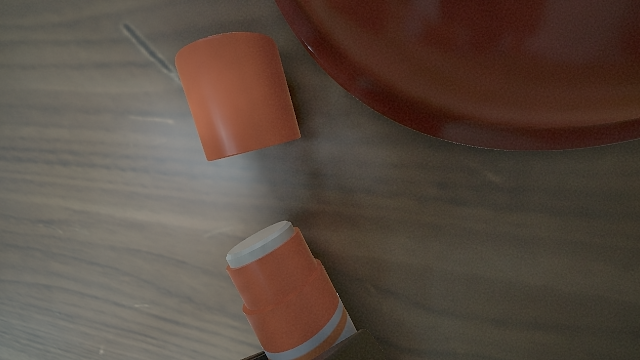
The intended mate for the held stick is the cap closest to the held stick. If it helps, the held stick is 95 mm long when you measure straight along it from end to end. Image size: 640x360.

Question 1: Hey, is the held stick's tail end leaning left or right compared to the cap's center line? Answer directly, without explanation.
Right
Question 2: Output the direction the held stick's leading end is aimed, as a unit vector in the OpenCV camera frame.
[-0.45, -0.89, -0.06]
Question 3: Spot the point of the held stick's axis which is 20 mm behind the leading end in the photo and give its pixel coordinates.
x=288, y=295
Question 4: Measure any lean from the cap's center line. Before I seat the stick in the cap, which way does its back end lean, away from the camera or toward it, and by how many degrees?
Toward the camera, by 10.1 degrees.
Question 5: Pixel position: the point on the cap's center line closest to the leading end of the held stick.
x=279, y=230
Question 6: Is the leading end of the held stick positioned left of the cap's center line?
Yes
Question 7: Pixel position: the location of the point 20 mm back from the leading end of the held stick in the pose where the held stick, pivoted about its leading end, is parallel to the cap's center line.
x=276, y=295
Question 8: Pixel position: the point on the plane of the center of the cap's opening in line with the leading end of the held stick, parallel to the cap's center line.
x=232, y=155
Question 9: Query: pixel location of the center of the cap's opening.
x=255, y=149
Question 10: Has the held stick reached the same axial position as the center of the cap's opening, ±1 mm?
No
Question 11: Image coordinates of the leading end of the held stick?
x=258, y=236
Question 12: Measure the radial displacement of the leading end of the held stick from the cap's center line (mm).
7
